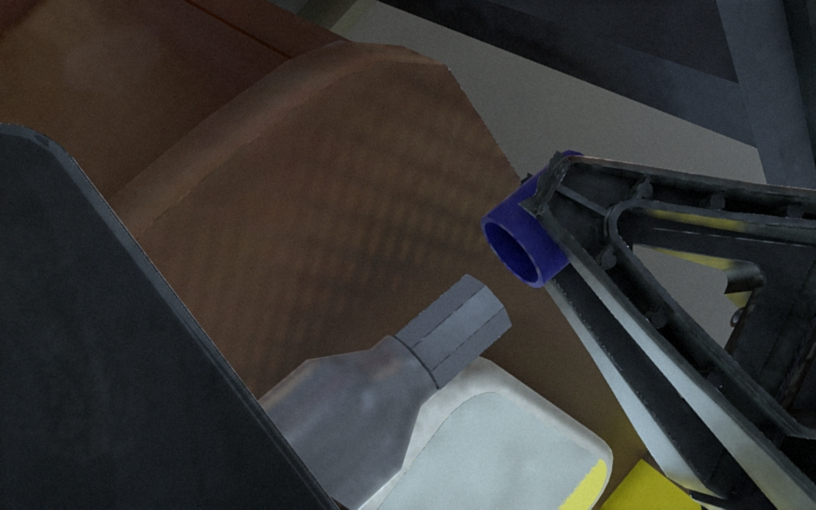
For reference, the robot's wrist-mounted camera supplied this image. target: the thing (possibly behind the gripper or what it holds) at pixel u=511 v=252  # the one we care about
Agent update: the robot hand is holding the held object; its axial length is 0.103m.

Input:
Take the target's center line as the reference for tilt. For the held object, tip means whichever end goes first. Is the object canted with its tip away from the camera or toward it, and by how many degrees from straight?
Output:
Tip away from the camera, 4°
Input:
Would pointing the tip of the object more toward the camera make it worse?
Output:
No
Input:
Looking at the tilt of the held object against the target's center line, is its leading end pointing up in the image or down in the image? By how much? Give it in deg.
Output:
1 degree up
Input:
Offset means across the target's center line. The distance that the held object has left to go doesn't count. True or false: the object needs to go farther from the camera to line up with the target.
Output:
True
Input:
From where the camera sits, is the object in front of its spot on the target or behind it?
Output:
in front
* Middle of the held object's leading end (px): (485, 302)
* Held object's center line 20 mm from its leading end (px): (407, 370)
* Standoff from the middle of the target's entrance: 11 mm
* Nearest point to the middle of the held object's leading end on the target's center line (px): (468, 287)
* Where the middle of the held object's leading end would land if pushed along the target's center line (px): (529, 265)
